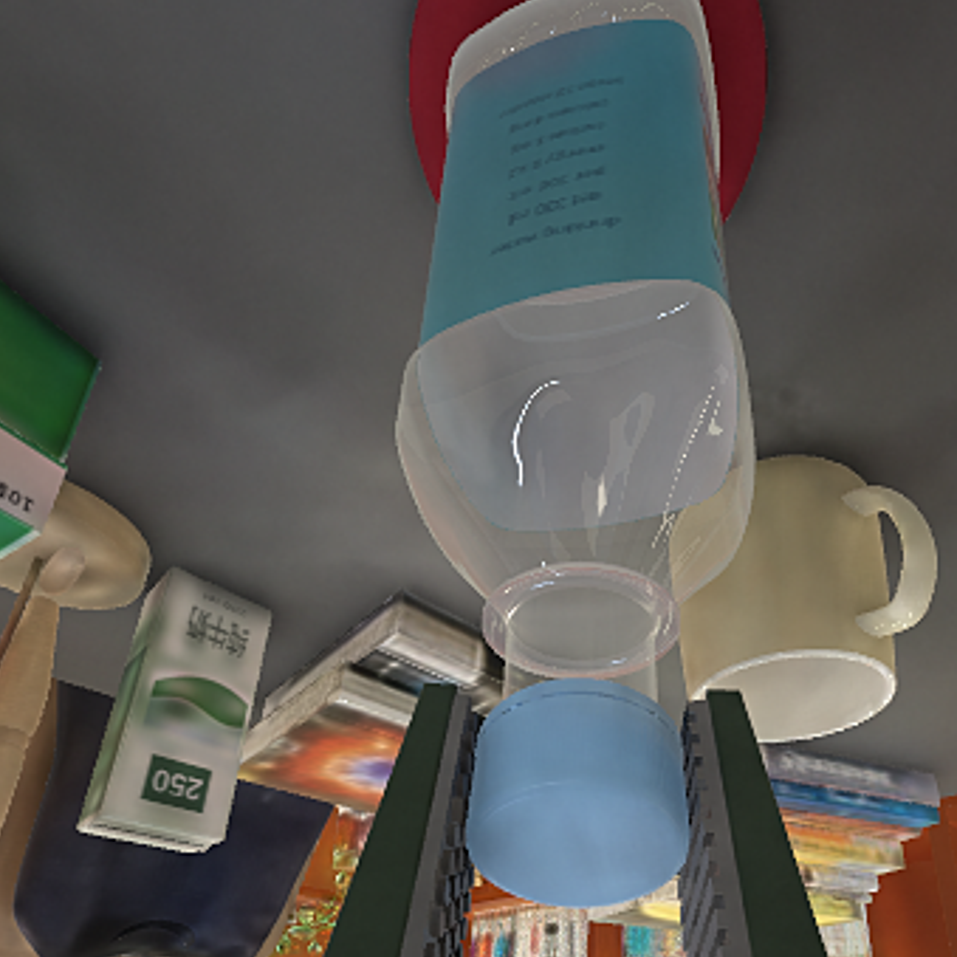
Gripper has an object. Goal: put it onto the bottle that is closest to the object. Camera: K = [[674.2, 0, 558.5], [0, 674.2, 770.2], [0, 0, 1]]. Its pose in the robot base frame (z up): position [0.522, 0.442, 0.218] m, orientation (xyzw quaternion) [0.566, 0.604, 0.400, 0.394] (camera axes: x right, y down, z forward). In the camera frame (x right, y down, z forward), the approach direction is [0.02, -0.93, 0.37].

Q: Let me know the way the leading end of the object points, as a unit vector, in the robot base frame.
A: [0.33, 0.03, -0.94]
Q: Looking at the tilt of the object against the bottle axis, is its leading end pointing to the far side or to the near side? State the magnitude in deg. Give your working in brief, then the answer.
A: If it were straight, the object would be seen about 67° from end-on
It's seen about 48° from end-on
Its tail end leans 67 - 48 = 19° to the near side, so its leading end points to the far side
Answer: far side, 19°
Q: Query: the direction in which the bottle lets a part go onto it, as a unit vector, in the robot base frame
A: [0.00, 0.00, -1.00]
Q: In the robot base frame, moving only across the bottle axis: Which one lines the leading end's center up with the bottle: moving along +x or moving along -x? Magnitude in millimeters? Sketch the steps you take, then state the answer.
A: Move right ≈ 0.0 mm, along [-0.07, 1.00, 0.00]
Move to the far side ≈ 2.1 mm, along [1.00, 0.07, 0.00]
x: 0.0 × -0.07 + 2.1 × 1.0 = 2.1 mm
Answer: +x, 2.1 mm
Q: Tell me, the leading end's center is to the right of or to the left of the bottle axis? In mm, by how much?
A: 0.0 mm
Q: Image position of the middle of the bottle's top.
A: (580, 632)
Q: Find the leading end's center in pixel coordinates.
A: (578, 753)
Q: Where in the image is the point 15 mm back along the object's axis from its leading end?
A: (577, 832)
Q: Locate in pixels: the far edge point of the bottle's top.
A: (580, 681)
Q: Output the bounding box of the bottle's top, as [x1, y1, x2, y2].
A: [481, 569, 680, 681]
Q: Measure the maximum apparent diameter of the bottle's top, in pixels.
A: 199 px
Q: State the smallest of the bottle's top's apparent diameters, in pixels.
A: 112 px
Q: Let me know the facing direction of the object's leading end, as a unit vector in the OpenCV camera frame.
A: [0.03, -0.76, 0.65]
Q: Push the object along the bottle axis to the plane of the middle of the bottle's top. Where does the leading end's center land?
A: (580, 625)
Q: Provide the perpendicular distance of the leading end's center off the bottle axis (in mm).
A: 2.1 mm
